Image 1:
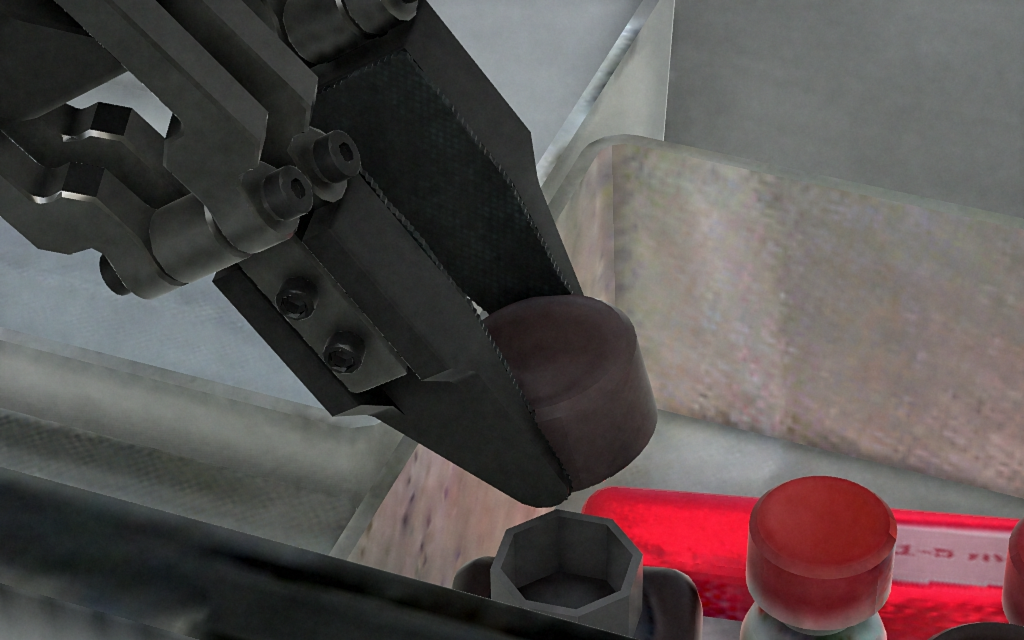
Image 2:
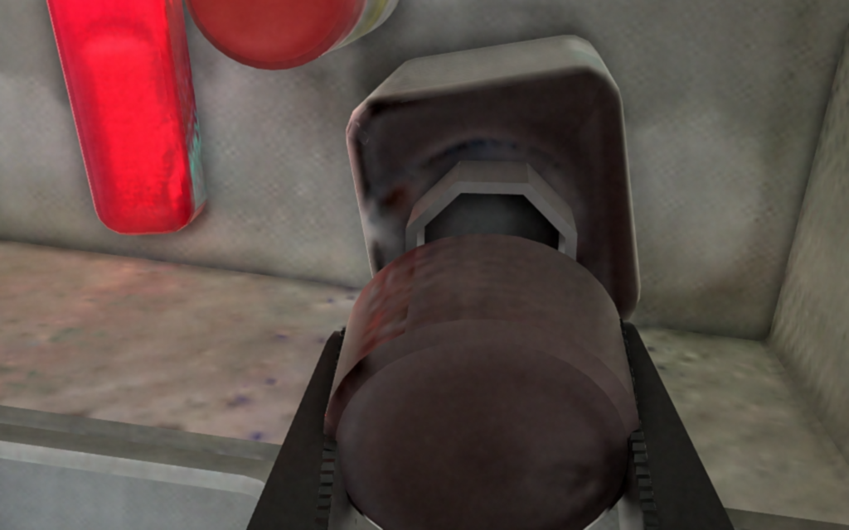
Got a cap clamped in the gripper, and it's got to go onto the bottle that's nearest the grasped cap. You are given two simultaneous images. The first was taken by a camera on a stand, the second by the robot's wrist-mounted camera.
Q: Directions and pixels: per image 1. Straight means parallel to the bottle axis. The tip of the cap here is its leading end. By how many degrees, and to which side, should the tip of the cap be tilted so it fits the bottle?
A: 13.5° to the left
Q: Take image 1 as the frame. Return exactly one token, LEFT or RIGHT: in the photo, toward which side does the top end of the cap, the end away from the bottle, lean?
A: LEFT
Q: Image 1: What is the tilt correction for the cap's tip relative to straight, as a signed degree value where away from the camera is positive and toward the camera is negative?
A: +1.7°
